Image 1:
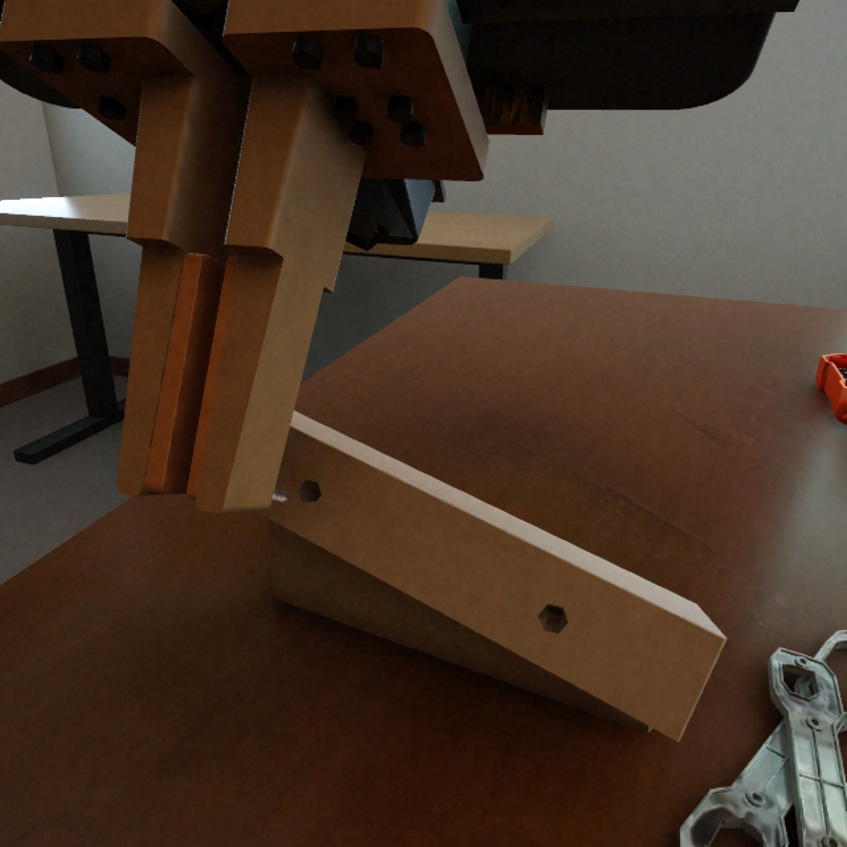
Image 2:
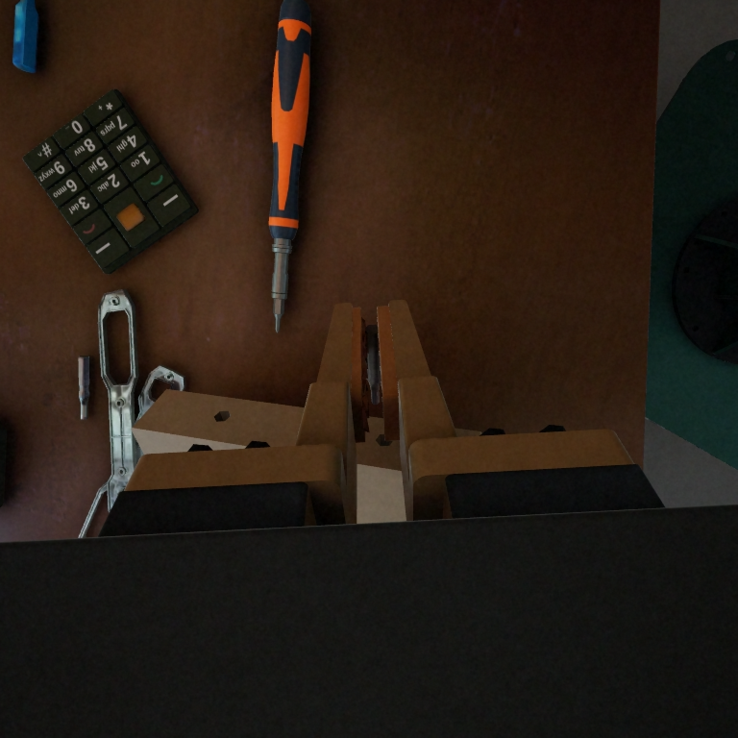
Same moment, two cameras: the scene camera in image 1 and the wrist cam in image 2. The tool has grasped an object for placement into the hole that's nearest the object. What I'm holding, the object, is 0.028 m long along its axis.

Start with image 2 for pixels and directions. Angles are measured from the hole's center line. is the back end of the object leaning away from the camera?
no

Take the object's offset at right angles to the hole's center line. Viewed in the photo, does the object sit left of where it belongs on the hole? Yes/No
Yes

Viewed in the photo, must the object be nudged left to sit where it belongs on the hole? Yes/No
No
